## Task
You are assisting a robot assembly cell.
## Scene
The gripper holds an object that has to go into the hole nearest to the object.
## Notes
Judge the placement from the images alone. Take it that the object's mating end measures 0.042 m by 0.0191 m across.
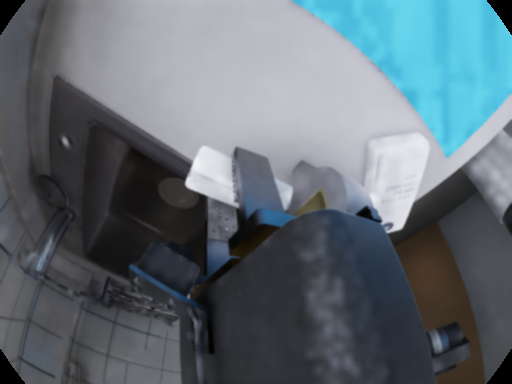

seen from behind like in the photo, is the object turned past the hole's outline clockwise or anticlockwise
clockwise
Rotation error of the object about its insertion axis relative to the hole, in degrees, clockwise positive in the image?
+26.2
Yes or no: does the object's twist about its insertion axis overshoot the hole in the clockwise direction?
Yes
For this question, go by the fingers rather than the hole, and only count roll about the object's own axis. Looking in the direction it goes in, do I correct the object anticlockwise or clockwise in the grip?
anticlockwise
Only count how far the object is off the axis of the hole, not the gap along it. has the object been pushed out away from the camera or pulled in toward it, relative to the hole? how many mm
pushed out away from the camera, 2.3 mm
